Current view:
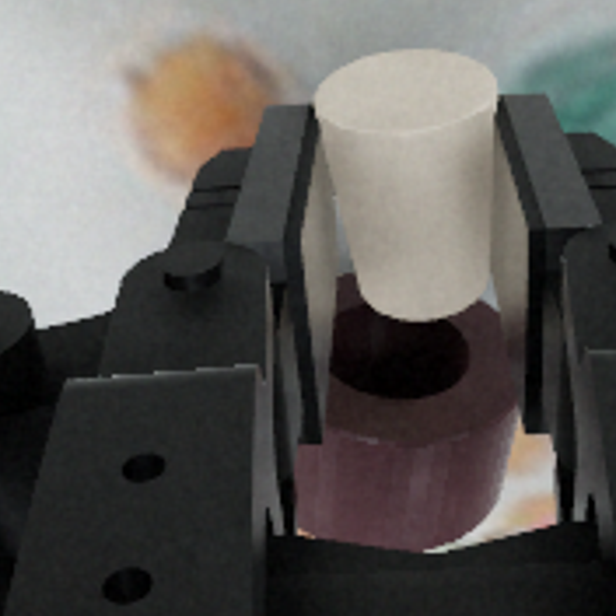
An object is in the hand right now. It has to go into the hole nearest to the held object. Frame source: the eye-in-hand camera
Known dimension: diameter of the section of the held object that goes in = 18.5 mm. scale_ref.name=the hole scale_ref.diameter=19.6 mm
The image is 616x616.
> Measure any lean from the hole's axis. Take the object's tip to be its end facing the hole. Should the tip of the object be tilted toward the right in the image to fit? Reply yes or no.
no

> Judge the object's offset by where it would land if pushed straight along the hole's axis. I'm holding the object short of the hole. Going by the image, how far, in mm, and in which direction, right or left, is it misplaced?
3 mm, right

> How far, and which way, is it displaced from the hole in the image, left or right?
3 mm right

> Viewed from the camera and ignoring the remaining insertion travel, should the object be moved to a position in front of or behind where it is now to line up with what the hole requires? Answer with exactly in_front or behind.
in_front

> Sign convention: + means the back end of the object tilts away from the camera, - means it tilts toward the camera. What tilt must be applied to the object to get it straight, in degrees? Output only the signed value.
+3

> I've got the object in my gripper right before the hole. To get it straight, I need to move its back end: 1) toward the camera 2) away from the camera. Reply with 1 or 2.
2

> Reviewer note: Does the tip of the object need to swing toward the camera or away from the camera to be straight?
The tip needs to swing 3° toward the camera.
